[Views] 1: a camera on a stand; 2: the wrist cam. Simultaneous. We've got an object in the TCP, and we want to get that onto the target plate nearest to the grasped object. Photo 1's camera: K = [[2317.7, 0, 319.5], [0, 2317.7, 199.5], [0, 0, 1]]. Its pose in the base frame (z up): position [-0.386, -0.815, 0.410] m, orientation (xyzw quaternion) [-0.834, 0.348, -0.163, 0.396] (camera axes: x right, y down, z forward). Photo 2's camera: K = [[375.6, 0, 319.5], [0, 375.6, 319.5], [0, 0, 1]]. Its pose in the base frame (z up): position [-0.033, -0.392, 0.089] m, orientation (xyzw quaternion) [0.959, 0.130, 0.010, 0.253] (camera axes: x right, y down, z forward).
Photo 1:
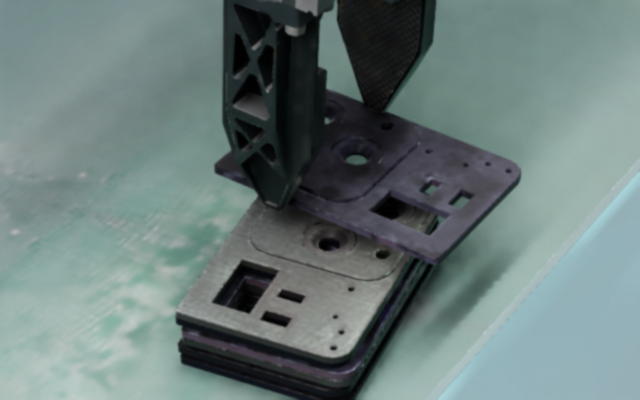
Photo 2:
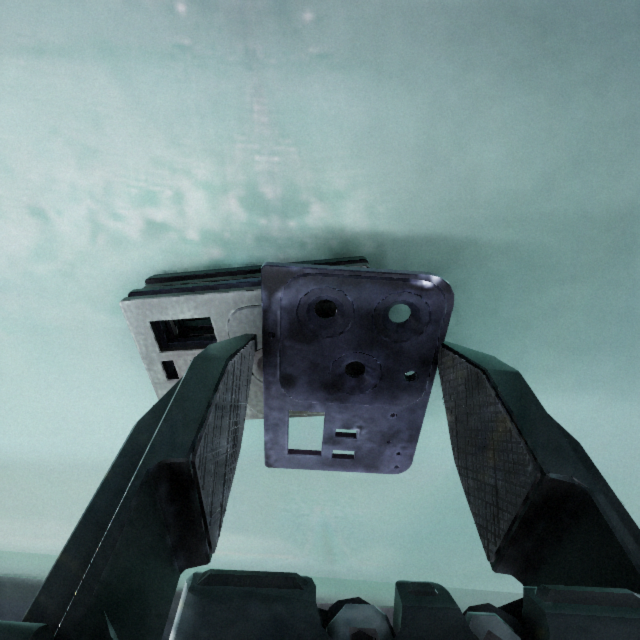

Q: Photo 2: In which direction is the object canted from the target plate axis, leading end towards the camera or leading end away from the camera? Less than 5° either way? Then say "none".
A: none
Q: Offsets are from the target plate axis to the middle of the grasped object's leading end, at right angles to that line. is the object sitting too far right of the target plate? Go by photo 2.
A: yes
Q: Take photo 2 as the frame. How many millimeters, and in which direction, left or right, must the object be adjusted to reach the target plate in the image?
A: 15 mm, left
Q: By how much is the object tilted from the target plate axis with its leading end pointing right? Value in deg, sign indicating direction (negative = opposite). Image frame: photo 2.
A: -2
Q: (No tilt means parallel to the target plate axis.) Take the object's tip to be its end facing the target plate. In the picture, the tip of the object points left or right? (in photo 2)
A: left
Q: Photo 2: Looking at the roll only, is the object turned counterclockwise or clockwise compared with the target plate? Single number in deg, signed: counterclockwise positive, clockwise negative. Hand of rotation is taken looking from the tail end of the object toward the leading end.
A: -10
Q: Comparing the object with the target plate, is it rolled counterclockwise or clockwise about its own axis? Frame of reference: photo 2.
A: clockwise
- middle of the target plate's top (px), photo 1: (343, 219)
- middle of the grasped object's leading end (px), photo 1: (370, 172)
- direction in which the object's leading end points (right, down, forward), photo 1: [-0.01, 0.79, 0.62]
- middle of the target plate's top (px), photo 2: (300, 366)
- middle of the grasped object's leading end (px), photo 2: (346, 382)
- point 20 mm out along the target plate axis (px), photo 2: (294, 409)
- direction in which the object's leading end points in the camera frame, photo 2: [0.02, -0.49, 0.87]
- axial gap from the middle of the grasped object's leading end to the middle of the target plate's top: 7 mm
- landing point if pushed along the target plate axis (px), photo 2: (346, 368)
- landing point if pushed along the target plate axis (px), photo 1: (370, 192)
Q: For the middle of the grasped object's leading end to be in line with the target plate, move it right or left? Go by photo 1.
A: left
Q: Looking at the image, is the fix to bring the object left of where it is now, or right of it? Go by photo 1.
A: The fix is to bring it left.
